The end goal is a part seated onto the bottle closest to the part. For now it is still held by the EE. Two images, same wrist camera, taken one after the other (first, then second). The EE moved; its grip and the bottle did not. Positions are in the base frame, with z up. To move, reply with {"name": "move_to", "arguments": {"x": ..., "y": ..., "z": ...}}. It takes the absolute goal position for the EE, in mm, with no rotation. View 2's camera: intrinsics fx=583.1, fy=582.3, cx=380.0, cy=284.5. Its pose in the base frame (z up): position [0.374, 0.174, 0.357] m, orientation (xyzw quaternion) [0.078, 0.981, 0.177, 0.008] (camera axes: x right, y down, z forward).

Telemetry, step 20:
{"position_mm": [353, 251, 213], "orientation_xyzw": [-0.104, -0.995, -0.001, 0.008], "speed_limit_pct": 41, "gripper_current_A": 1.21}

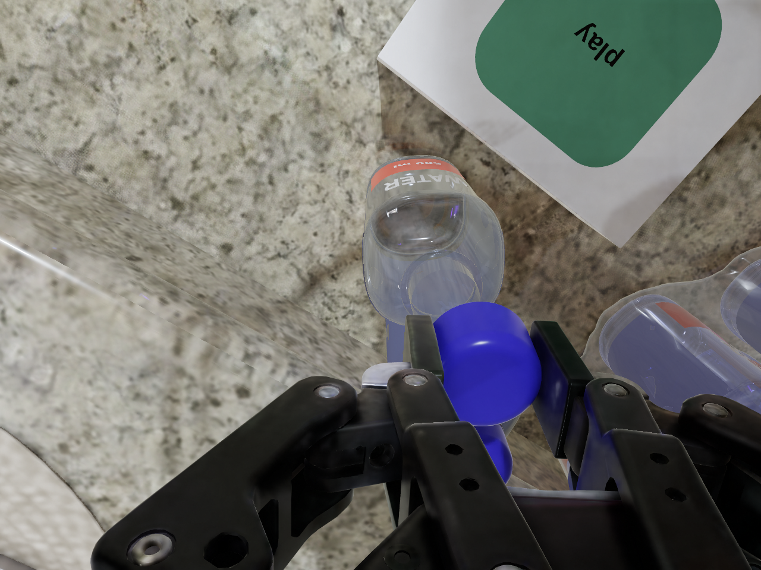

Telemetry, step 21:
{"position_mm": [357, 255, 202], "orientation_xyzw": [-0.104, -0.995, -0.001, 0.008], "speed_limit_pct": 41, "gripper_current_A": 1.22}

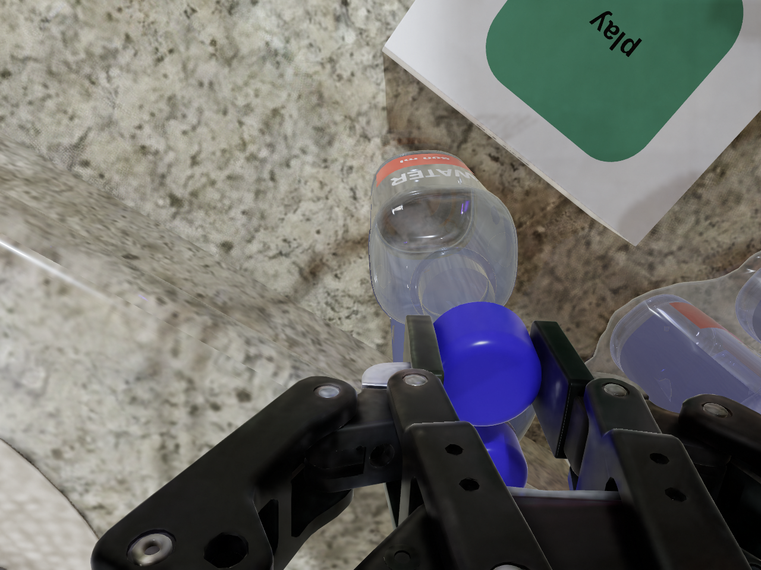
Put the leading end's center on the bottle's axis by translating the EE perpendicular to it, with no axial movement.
{"name": "move_to", "arguments": {"x": 358, "y": 253, "z": 202}}
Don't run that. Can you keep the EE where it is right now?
{"name": "move_to", "arguments": {"x": 357, "y": 255, "z": 202}}
